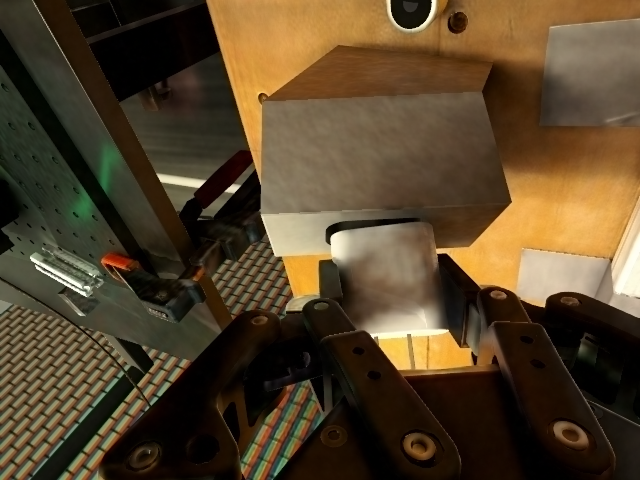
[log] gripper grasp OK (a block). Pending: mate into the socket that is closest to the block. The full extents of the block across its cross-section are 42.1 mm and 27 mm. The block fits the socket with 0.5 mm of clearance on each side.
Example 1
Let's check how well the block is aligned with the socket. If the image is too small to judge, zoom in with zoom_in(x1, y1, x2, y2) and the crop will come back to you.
zoom_in(260, 150, 520, 410)
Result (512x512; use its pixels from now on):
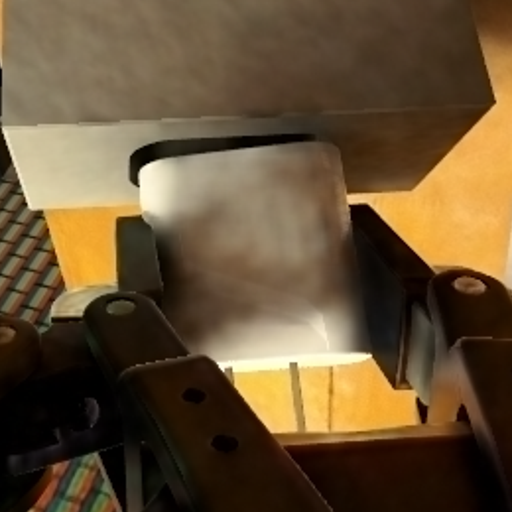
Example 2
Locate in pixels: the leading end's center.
[237, 170]
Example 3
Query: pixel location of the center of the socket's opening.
[227, 164]
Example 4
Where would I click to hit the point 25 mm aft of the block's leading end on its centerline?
[251, 283]
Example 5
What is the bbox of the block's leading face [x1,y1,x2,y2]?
[139, 140, 339, 194]
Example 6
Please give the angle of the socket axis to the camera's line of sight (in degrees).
67°
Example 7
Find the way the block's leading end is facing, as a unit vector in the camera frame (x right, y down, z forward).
[-0.06, -0.95, 0.32]
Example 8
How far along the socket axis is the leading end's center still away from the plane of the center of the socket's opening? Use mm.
1.5 mm
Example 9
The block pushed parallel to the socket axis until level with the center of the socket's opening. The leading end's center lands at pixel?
[237, 163]
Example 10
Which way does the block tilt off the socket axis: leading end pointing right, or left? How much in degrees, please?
0°
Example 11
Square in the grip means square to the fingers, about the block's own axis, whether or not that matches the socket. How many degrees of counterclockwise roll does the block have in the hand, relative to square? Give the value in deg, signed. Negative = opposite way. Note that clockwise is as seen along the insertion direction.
11
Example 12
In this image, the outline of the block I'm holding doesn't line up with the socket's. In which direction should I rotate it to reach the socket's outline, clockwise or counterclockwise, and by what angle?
Clockwise, 10°.
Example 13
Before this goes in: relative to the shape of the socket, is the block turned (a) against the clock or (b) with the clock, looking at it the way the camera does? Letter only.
a
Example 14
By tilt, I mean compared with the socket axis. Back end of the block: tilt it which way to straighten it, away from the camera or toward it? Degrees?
Toward the camera, 4°
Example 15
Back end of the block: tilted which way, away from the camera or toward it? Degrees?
Away from the camera, 4°
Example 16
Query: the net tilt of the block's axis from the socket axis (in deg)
4°
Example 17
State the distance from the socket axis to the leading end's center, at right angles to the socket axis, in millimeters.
2.1 mm
